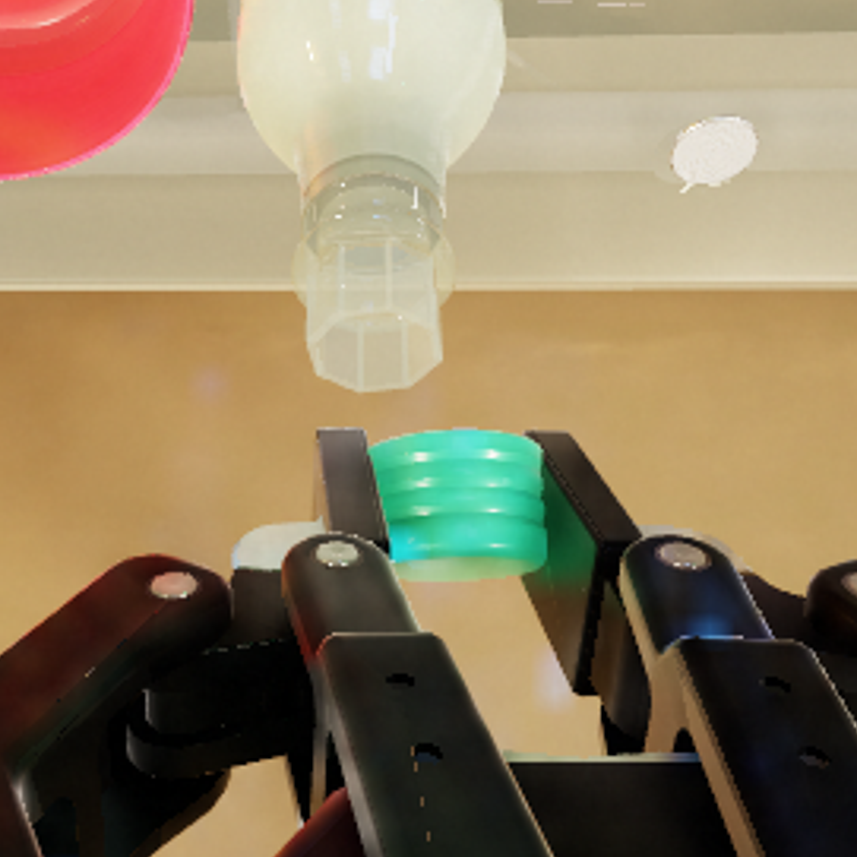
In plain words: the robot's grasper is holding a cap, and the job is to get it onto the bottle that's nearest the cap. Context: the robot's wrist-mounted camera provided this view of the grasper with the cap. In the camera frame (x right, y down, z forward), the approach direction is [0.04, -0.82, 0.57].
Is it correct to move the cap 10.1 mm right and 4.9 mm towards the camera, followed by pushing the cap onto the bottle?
Not yet. That move goes the wrong way. Swing the cap's tail end 20° towards the camera, pivoting on its leading end. Shift the cap 10.1 mm left and 4.9 mm towards the camera. Then guide it straight on.
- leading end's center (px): [449, 451]
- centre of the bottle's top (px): [374, 350]
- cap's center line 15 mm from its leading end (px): [454, 556]
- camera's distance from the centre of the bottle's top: 17.0 cm
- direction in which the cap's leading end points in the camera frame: [-0.01, -0.97, 0.26]
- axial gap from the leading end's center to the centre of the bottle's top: 15.3 mm
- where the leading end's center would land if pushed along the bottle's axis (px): [444, 368]
